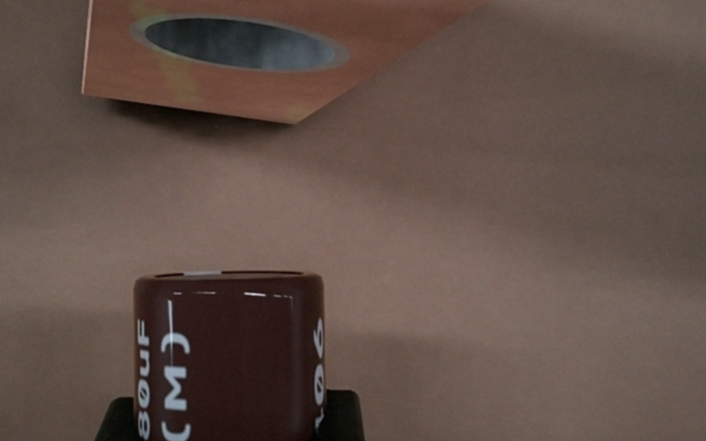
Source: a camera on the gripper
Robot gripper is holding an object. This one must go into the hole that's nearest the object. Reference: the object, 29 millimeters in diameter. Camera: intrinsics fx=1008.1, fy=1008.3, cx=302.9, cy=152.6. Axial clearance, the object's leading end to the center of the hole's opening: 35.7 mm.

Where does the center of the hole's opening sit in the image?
(239, 46)
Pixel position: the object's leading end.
(229, 274)
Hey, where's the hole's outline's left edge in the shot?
(144, 34)
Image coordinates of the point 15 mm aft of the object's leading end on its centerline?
(230, 373)
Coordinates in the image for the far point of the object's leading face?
(228, 269)
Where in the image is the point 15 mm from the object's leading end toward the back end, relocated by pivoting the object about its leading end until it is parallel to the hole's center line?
(217, 373)
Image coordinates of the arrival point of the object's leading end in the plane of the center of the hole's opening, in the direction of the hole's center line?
(254, 47)
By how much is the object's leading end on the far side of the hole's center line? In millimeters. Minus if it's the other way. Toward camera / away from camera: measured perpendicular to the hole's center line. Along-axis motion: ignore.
-0.4
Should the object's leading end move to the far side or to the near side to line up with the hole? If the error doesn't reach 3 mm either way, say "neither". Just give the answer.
neither
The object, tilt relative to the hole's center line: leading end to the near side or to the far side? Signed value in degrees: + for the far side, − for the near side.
-4
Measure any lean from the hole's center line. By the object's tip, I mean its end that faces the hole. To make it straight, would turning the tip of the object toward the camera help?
No
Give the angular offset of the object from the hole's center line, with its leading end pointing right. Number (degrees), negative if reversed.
-7
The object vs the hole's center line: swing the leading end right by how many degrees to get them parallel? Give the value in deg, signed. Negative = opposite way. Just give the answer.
+7
